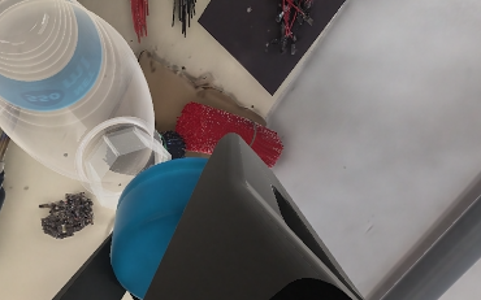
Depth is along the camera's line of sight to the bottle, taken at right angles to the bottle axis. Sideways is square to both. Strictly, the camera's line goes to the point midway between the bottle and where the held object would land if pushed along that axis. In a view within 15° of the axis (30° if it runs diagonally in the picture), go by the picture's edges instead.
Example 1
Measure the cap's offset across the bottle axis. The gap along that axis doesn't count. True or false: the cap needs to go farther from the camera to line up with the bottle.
True
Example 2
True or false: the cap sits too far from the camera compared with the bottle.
False
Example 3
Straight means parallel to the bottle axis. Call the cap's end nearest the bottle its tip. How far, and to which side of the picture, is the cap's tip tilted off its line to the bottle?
25° to the right
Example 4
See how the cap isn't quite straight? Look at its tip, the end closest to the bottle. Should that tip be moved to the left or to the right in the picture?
Left
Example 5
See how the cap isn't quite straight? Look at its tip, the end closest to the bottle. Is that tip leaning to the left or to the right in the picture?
Right
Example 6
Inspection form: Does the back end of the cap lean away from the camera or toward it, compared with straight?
The back end leans 13° toward the camera.
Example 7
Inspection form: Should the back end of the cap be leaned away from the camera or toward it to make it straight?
The back end should be leaned 13° away from the camera.
